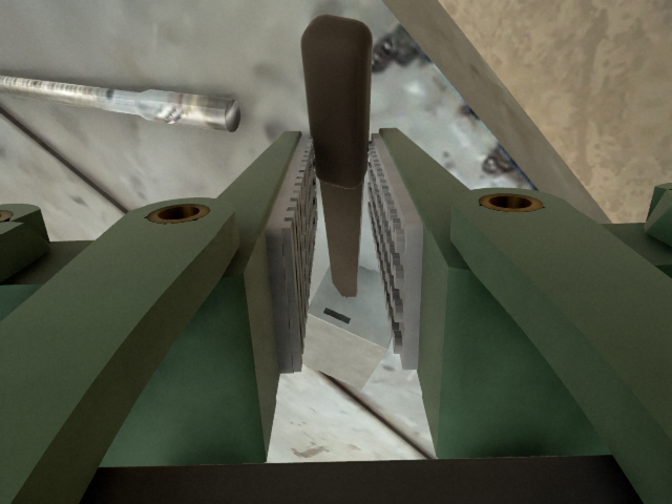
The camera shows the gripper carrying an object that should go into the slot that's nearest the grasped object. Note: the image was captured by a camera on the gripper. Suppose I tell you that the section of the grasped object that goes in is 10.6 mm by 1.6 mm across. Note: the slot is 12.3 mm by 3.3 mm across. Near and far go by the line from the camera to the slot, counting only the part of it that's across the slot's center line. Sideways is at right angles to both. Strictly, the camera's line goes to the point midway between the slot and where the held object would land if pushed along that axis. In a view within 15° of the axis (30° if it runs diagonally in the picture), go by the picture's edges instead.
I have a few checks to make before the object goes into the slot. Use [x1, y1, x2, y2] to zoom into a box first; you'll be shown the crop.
[290, 210, 430, 350]
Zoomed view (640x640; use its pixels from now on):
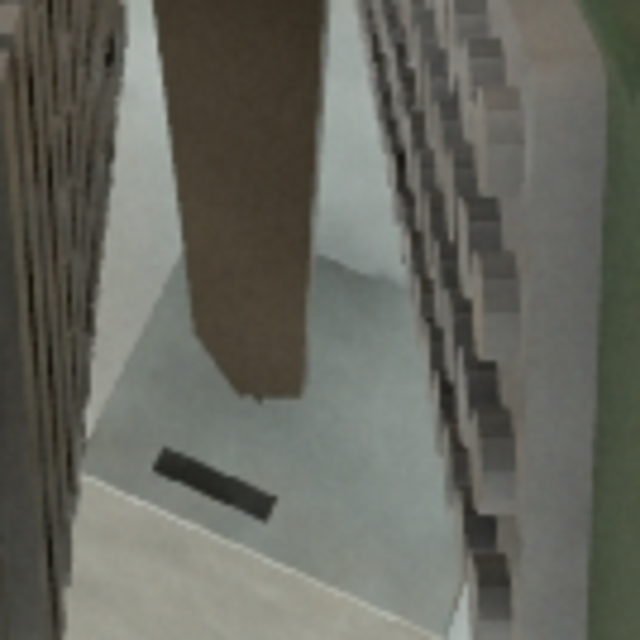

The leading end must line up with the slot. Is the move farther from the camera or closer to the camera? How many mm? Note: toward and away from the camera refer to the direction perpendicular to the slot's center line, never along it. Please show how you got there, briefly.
Leading end at (250, 392), slot at (214, 483)
Gap along the axis ≈ 16.2 mm
Pushed straight in, it lands at (208, 488)
Its miss has a component of 6.3 px closer to the camera
Scale that way ≈ 8.59 px/mm
Offset = 6.3 / 8.59 = 0.7 mm
Answer: farther, 0.7 mm

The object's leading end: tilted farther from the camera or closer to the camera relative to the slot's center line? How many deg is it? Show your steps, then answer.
Leading end at (250, 392)
50 mm back along its center line: (239, 85)
If it were straight, that would be at (421, 8)
The difference has a component of 119.0 px closer to the camera
At about 9.51 px/mm, that's 119.0 / 9.51 = 12.5 mm
Its rear end leans asin(12.5 / 50) = 14° that way, so its leading end points farther from the camera
Answer: farther, 14°

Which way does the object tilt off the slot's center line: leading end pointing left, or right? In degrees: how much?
right, 11°
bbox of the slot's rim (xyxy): [150, 444, 278, 523]
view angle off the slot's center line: 35°
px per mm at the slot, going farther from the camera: 8.6
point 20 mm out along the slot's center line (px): (267, 364)
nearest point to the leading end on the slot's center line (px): (257, 388)
